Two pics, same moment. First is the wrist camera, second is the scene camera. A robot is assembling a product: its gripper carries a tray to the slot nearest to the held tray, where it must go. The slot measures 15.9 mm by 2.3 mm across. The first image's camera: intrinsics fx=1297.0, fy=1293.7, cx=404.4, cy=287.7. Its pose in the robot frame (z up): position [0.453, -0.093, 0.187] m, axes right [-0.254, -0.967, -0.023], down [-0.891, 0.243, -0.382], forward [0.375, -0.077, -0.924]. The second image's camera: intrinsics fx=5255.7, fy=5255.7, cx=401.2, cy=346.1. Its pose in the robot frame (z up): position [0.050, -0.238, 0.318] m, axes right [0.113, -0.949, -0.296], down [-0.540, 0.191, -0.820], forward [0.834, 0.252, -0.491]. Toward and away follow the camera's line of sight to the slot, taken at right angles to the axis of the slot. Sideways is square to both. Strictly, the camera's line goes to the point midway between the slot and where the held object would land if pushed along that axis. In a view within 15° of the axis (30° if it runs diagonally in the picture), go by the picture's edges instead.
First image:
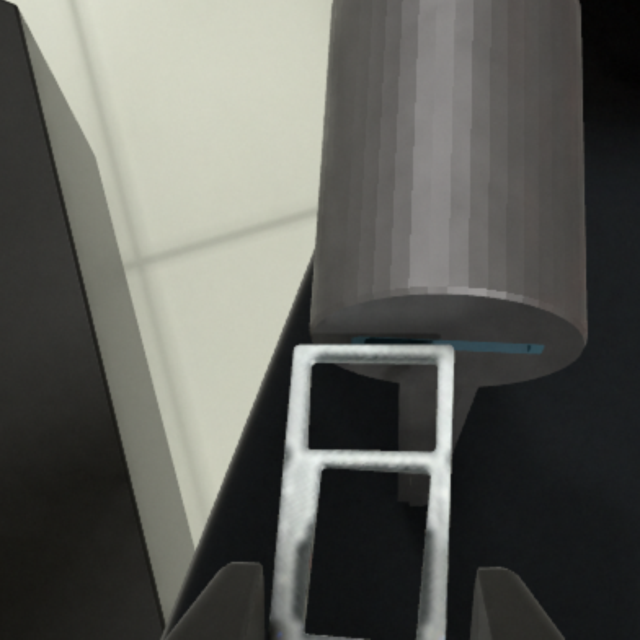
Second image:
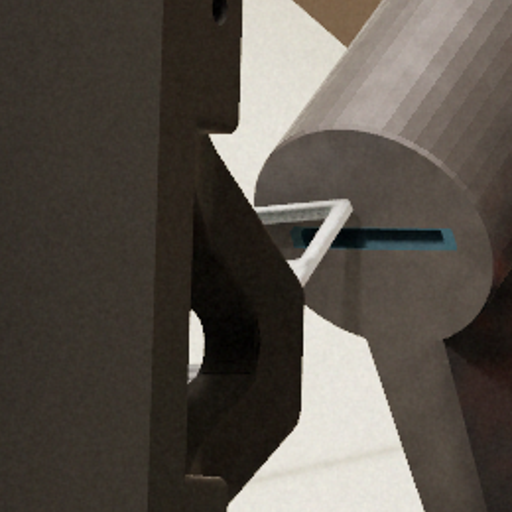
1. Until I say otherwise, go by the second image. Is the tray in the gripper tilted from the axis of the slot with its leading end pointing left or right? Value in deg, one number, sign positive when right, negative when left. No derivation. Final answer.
-1.2
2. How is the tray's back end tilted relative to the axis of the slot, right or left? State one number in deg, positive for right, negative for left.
+1.2
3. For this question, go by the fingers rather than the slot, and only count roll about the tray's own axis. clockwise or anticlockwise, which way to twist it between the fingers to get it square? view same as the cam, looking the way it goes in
clockwise
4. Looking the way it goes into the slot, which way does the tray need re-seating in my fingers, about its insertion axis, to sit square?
Clockwise
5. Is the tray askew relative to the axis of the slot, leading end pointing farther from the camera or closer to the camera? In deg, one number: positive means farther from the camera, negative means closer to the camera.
-1.3
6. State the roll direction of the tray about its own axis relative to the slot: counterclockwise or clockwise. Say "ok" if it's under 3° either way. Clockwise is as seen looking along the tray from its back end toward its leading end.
counterclockwise
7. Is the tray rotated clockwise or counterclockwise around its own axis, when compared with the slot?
counterclockwise
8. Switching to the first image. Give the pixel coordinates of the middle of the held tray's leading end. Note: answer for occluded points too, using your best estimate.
(374, 345)
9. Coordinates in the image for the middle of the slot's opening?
(447, 345)
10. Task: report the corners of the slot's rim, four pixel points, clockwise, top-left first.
(364, 337), (531, 344), (528, 353), (364, 345)
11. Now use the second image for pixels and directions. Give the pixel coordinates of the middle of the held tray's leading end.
(289, 208)
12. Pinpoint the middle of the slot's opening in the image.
(372, 238)
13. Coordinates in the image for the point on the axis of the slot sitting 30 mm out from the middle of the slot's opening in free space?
(251, 413)
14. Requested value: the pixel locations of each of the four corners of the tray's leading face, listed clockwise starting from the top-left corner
(224, 208), (349, 197), (354, 207), (229, 218)
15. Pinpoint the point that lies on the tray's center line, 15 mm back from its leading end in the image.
(229, 296)
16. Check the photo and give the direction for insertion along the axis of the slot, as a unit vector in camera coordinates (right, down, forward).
[0.38, -0.57, 0.73]
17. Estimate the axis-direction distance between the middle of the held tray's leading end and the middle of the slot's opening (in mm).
2
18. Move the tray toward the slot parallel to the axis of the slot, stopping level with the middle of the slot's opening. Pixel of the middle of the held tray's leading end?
(297, 196)
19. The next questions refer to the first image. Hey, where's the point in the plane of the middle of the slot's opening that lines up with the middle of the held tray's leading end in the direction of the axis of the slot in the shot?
(375, 323)
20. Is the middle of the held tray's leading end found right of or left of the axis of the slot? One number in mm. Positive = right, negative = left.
-7
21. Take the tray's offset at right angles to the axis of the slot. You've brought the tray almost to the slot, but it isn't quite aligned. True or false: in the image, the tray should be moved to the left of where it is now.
False
